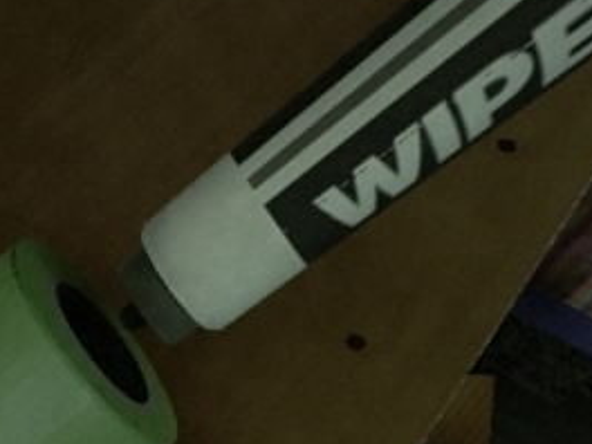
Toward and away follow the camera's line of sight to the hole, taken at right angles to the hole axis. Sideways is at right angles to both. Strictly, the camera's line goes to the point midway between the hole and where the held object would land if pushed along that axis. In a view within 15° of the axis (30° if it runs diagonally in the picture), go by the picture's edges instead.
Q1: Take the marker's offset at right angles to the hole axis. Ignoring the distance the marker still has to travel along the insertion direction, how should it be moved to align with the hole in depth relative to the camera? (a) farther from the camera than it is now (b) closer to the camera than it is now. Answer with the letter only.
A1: b

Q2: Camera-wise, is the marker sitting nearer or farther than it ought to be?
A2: farther

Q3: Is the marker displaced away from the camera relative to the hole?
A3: Yes
